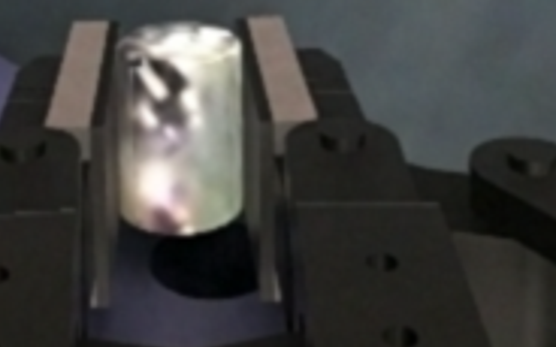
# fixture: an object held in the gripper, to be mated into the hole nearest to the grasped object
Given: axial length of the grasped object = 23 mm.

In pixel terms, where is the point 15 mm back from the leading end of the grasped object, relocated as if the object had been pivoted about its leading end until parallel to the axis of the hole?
(180, 101)
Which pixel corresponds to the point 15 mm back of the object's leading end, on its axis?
(180, 98)
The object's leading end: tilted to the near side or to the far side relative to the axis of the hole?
near side
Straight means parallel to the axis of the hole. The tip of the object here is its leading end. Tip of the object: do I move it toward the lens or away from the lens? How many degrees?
Away from the lens, 3.9°
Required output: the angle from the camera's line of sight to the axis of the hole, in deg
56.6
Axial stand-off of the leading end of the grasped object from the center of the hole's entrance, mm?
8 mm
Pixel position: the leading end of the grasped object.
(181, 204)
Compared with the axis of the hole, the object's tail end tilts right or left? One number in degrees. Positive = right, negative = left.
-0.1
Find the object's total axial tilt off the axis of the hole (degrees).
3.9
